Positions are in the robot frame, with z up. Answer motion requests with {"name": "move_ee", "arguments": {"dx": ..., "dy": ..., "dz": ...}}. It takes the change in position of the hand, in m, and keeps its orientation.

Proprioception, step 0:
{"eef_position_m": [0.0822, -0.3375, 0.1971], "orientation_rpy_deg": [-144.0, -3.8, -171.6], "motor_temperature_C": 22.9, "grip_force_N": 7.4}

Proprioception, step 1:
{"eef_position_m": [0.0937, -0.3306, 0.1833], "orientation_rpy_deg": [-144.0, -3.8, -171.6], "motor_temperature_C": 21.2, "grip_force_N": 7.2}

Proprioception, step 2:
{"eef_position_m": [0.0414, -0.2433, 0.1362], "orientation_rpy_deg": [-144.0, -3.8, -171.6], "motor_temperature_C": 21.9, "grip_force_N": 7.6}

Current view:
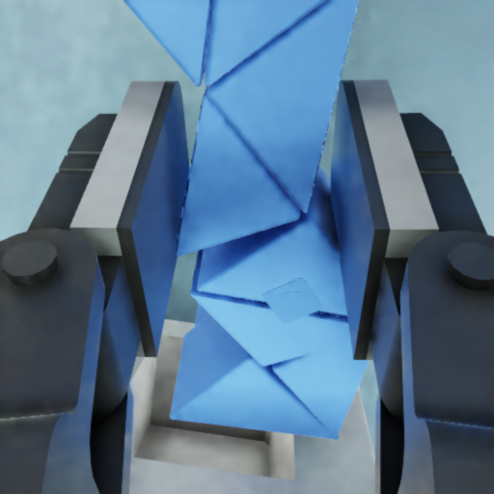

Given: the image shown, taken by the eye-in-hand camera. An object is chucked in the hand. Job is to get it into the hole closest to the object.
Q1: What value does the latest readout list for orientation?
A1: [-144.0, -3.8, -171.6]

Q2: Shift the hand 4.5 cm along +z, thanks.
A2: {"name": "move_ee", "arguments": {"dx": 0.0000, "dy": 0.0000, "dz": 0.0450}}

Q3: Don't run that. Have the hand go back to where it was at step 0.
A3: {"name": "move_ee", "arguments": {"dx": 0.0408, "dy": -0.0942, "dz": 0.0609}}
